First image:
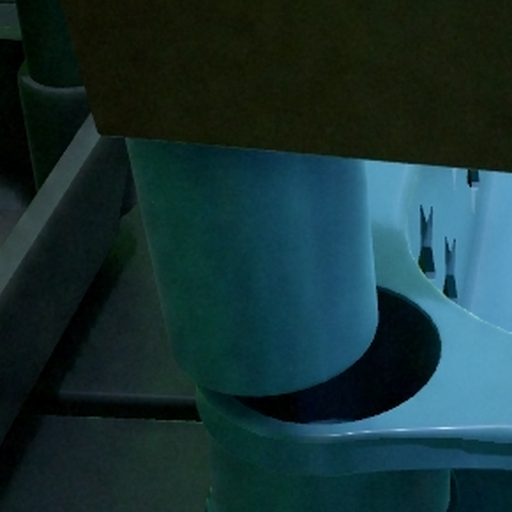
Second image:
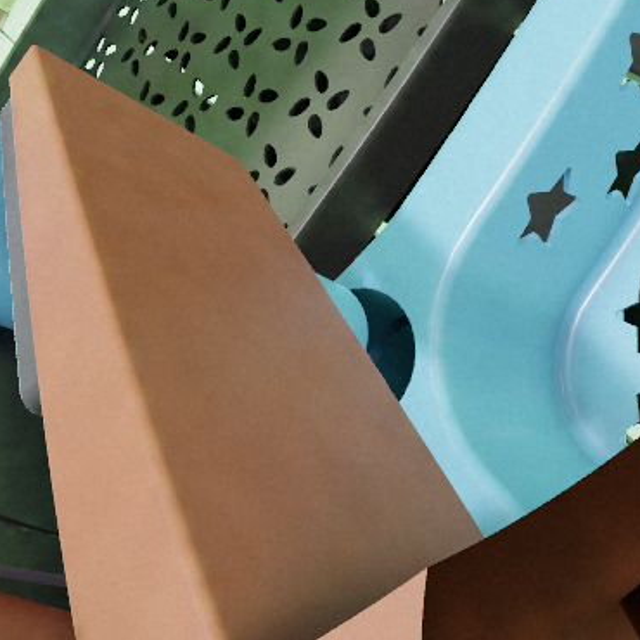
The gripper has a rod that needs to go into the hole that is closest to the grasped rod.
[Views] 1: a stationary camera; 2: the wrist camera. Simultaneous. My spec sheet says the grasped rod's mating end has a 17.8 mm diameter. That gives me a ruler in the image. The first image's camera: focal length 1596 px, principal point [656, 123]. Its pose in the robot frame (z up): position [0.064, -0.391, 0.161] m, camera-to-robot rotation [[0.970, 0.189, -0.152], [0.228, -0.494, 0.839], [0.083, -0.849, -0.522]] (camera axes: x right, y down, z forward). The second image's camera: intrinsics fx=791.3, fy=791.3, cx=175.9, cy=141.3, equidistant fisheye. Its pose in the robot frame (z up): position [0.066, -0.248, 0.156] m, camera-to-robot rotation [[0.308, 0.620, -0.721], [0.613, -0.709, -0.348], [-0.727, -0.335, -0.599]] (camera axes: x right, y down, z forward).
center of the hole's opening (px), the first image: [329, 347]
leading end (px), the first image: [277, 339]
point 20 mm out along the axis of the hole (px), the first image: [323, 156]
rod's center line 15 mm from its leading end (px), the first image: [255, 193]
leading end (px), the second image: [320, 346]
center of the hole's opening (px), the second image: [352, 358]
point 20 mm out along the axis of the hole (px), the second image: [253, 334]
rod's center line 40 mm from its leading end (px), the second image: [79, 256]
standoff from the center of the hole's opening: 2 mm
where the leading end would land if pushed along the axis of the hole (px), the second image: [328, 348]
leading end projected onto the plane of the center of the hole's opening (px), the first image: [278, 355]
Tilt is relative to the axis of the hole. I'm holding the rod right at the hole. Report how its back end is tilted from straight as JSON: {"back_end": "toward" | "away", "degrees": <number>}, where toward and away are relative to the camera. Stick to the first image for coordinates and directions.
{"back_end": "away", "degrees": 2.5}
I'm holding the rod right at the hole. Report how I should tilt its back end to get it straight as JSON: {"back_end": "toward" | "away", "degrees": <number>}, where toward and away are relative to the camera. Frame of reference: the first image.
{"back_end": "toward", "degrees": 2.5}
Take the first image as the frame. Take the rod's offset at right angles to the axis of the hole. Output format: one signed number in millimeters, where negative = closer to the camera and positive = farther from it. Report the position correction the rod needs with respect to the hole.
1
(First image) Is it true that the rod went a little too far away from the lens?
No
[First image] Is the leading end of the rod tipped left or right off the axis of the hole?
right
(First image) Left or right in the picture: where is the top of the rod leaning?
Left
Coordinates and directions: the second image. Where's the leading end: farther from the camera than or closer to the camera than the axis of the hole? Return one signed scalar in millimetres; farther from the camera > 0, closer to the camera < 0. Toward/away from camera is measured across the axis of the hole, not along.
+4
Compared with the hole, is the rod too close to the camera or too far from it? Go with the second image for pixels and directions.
Too far
